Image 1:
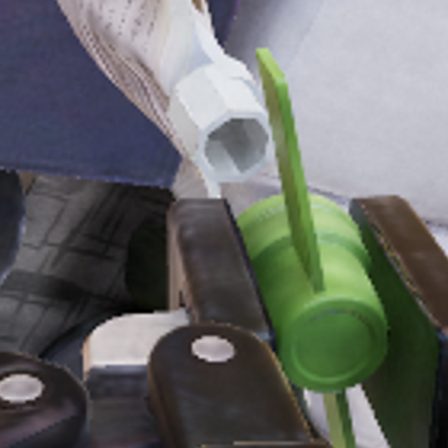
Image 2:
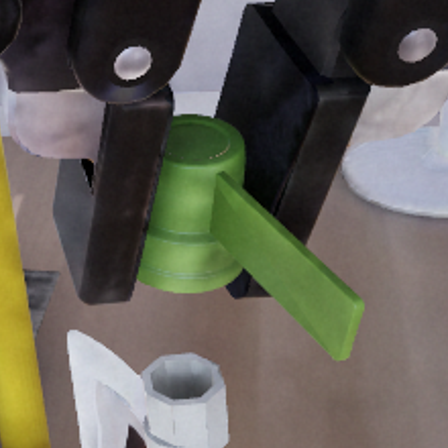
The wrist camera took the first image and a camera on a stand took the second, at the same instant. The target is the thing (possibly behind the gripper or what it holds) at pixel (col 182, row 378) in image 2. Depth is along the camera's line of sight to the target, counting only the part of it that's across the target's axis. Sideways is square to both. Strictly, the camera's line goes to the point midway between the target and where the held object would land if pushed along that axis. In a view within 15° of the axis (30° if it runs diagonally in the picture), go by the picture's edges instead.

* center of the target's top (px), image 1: (235, 146)
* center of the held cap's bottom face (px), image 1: (287, 255)
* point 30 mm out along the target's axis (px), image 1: (320, 282)
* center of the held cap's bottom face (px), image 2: (178, 252)
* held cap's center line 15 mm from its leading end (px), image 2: (187, 168)
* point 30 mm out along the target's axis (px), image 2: (167, 218)
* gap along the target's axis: 23.2 mm
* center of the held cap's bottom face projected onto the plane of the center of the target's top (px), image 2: (188, 372)
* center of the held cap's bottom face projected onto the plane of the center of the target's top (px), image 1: (226, 154)
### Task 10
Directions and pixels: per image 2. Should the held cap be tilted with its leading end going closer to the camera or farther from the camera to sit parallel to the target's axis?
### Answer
closer
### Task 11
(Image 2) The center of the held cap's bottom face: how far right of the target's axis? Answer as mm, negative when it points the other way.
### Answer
1.1
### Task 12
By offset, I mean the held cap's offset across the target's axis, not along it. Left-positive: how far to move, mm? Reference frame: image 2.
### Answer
1.1 mm
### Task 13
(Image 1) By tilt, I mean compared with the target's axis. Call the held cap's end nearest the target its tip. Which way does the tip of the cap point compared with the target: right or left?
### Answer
Right
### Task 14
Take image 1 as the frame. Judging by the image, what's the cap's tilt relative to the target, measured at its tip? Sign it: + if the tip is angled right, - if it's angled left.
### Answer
1.8°
